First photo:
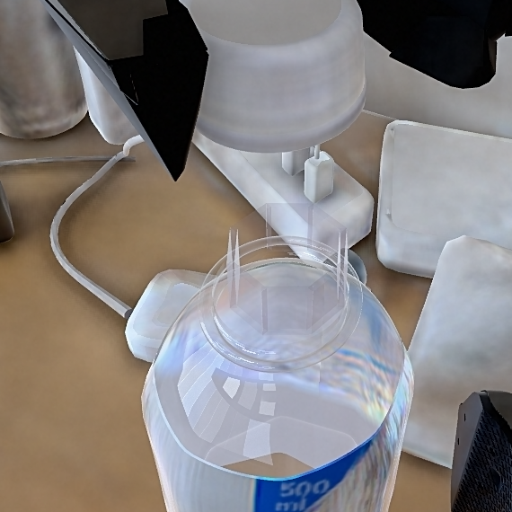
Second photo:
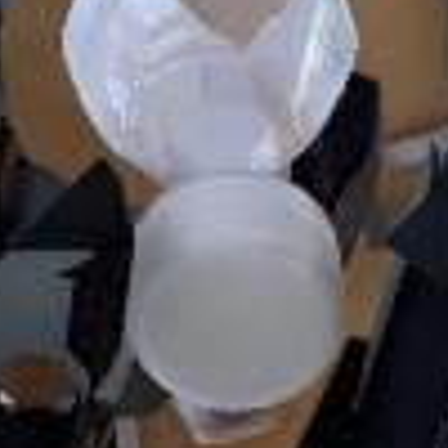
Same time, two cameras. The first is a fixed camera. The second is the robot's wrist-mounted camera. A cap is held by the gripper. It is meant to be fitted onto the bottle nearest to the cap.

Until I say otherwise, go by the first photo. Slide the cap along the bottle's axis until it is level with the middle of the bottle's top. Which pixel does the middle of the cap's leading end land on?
(277, 236)

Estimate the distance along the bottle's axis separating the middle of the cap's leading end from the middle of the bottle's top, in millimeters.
35.3 mm

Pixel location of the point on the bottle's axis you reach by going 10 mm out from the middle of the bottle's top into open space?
(288, 210)

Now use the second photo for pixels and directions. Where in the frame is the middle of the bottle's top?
(226, 156)

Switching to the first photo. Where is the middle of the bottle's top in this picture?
(288, 245)

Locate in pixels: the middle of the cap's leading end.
(276, 96)

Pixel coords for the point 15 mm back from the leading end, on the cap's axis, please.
(268, 18)

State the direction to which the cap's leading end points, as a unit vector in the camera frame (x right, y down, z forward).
[-0.07, 0.75, 0.66]

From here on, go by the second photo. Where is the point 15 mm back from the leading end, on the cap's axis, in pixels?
(235, 319)

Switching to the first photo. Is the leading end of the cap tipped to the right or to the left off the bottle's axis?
Right

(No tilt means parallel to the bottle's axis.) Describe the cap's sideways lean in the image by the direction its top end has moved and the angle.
Left, 4°

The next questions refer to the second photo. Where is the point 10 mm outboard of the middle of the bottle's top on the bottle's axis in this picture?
(227, 186)

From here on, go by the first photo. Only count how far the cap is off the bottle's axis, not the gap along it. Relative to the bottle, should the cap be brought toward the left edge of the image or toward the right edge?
It should be brought toward the right edge.

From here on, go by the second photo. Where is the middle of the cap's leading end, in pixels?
(233, 260)

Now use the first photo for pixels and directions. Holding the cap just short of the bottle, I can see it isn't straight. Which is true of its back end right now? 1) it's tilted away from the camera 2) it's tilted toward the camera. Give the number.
1

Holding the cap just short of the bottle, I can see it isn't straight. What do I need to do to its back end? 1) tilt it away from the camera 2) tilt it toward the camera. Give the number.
2

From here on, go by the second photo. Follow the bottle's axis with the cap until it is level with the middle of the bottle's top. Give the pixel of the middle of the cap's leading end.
(227, 140)

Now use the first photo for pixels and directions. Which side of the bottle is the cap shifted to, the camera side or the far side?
The far side, 2.3 mm.

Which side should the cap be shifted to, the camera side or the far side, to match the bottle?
The camera side, 2.3 mm.
